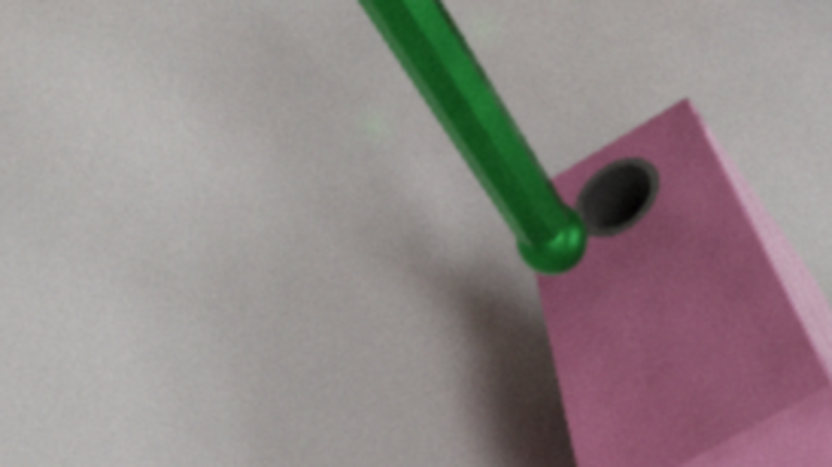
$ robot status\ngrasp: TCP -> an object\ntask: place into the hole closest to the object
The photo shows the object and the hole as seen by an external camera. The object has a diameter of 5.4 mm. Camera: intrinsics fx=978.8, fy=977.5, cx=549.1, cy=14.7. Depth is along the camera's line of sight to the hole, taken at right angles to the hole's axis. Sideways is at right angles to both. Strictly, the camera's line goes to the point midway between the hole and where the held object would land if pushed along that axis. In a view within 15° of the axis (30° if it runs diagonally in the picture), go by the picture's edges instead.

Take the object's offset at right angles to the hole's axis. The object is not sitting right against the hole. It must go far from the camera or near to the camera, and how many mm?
Far from the camera, by 5 mm.
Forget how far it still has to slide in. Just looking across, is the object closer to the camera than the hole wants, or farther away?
closer
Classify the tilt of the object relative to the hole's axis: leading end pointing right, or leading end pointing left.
Left
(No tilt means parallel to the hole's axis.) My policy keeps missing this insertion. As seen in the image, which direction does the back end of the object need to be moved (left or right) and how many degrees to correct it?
Left, 7 degrees
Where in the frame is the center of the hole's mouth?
(616, 196)
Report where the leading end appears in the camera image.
(565, 260)
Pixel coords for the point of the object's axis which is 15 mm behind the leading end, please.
(479, 124)
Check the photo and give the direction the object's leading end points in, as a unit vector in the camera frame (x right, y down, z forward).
[0.40, 0.75, 0.53]
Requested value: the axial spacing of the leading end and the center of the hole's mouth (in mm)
3
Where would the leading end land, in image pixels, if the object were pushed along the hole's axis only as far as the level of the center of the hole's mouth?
(585, 281)
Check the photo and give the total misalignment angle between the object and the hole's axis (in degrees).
8
